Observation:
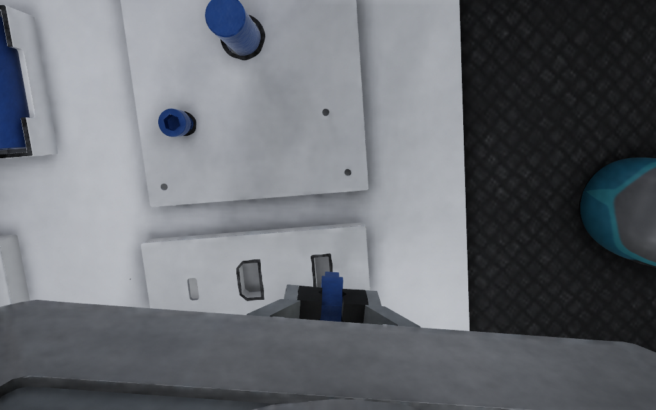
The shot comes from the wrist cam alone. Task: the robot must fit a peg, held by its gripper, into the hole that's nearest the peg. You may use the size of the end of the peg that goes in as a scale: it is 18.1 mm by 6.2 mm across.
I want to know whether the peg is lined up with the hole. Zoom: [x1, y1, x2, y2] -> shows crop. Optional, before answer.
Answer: [280, 230, 390, 340]
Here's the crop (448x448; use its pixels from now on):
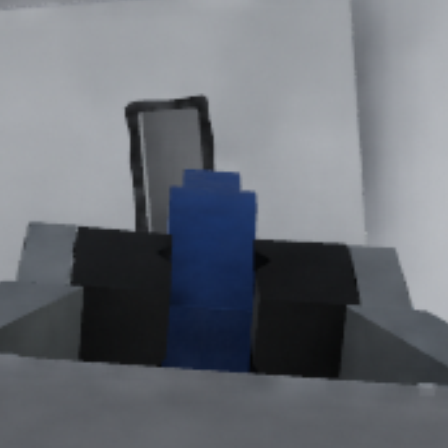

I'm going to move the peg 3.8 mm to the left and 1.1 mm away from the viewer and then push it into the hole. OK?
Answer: Not yet. Swing the peg's rear end 4° toward the viewer, pivoting on its leading end. Turn it 8° anticlockwise, as seen from its rear end. Then make that move, and push it straight in.

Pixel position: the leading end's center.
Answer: (206, 247)

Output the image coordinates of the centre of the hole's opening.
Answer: (174, 185)

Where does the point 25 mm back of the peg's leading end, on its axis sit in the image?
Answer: (206, 352)

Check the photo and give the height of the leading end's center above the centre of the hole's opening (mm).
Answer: 25.3 mm

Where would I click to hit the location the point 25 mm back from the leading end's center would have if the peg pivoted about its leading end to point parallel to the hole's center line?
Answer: (208, 337)

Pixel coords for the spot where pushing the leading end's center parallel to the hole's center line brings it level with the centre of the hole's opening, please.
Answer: (204, 176)
